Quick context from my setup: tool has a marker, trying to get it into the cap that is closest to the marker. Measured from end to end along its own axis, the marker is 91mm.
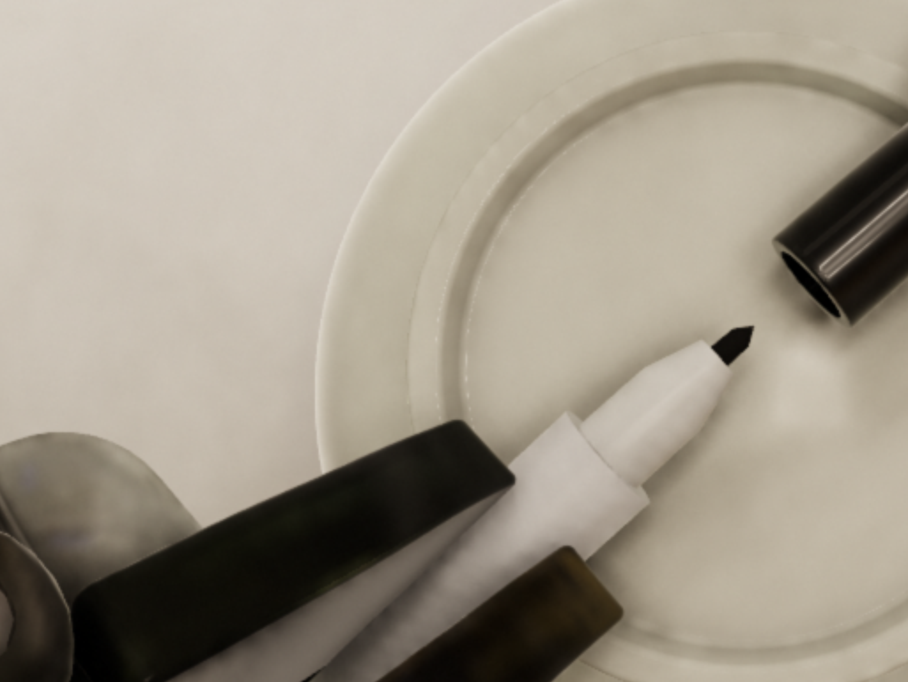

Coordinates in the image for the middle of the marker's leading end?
(754,325)

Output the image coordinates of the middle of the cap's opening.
(810,284)

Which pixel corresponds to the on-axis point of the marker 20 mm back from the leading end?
(572,489)

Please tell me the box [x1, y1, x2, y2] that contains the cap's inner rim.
[781, 251, 840, 317]

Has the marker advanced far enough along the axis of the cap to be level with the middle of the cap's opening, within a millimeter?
No

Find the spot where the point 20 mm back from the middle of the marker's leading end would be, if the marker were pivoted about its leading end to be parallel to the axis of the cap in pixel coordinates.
(573,488)

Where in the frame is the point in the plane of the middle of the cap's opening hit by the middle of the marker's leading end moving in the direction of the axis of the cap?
(808,277)

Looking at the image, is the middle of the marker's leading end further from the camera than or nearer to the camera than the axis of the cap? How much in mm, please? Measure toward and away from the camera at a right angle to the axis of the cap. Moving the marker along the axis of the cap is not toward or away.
1.7 mm nearer

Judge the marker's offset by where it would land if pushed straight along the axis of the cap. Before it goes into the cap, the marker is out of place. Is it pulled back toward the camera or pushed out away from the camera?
Pulled back

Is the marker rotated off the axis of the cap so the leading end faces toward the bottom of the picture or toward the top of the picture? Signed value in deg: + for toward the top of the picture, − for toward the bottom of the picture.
0
